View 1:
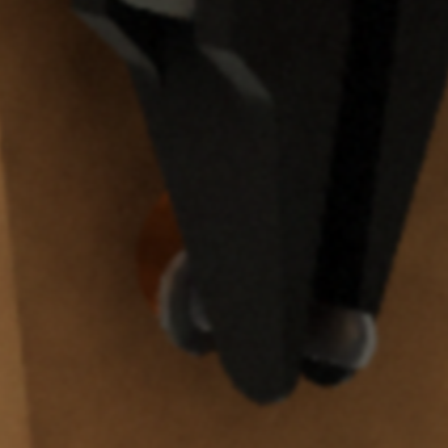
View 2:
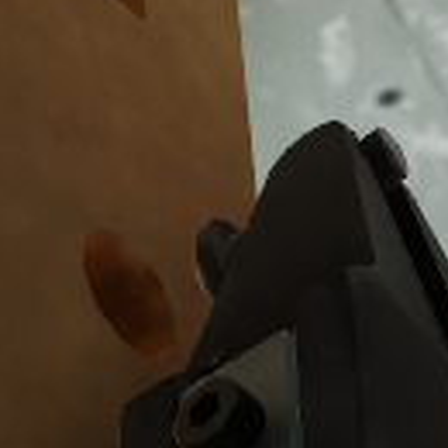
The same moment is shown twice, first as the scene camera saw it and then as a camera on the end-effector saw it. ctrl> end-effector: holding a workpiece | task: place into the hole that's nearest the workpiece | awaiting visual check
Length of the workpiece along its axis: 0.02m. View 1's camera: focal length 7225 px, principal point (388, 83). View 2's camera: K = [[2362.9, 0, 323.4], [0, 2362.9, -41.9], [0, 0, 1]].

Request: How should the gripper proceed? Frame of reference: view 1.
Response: Shift the workpiece 3 mm toward the top of the picture and 4 mm further from the camera. Then push it straight in.
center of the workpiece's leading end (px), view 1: (184, 294)
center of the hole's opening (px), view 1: (185, 253)
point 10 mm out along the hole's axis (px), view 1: (267, 275)
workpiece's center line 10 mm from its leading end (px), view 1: (266, 317)
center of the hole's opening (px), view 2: (129, 293)
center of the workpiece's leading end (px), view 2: (216, 283)
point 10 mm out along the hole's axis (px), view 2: (222, 232)
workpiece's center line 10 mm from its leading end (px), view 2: (309, 223)
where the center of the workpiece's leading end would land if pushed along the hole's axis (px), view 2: (169, 313)
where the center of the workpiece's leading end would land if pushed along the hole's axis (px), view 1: (143, 283)
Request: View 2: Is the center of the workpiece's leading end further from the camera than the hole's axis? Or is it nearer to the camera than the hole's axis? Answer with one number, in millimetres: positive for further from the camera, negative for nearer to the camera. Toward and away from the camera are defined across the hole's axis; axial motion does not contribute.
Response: +4
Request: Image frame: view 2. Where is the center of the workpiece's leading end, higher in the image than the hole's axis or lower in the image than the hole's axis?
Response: lower
